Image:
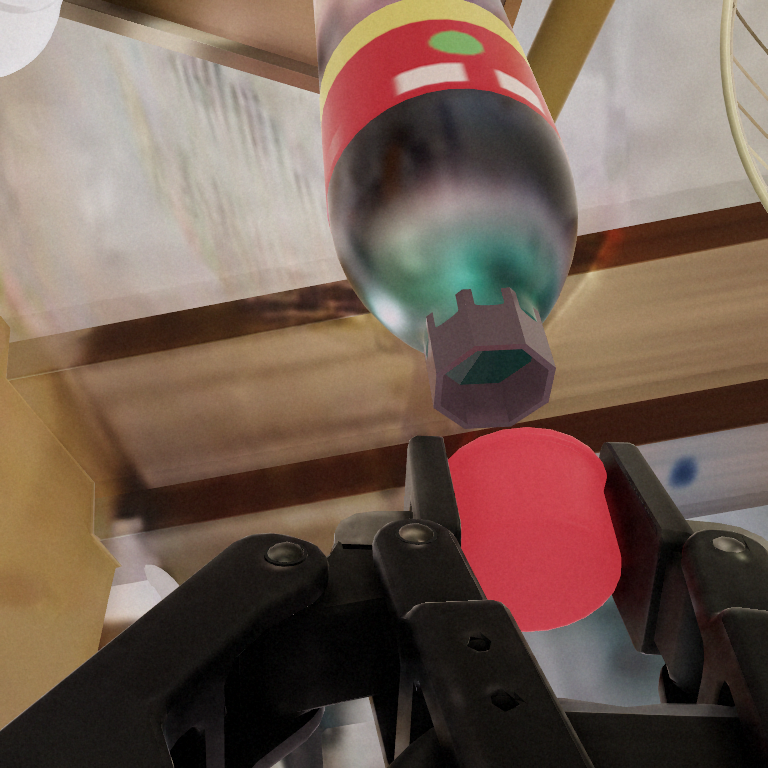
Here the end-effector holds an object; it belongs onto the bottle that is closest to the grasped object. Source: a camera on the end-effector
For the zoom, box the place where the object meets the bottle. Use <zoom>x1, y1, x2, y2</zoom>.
<zoom>300, 280, 740, 720</zoom>
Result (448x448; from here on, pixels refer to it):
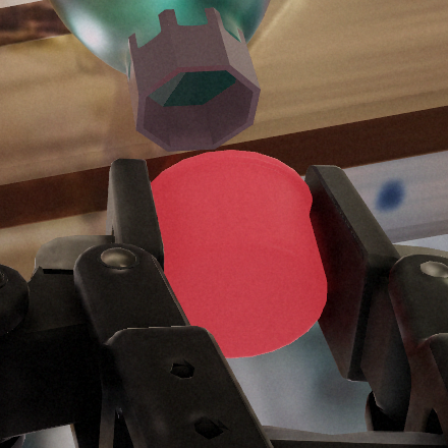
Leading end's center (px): [223, 217]
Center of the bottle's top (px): [196, 110]
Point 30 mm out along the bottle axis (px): [227, 231]
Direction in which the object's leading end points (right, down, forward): [0.01, -0.60, 0.80]
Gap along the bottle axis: 24 mm
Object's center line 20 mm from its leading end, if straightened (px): [247, 311]
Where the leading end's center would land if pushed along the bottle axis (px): [199, 123]
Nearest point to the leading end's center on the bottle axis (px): [220, 204]
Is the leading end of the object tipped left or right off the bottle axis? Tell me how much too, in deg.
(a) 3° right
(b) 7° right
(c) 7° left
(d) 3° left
a
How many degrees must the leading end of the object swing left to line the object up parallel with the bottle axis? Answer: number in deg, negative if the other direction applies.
3
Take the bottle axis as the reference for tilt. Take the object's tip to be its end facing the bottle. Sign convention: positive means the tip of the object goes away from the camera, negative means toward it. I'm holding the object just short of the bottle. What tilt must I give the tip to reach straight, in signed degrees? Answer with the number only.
-9
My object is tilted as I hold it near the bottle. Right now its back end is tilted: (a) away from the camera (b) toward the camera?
b
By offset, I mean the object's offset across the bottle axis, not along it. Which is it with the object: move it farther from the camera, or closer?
Move it closer to the camera, 4 mm.
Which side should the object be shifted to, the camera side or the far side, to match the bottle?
The camera side, 4 mm.
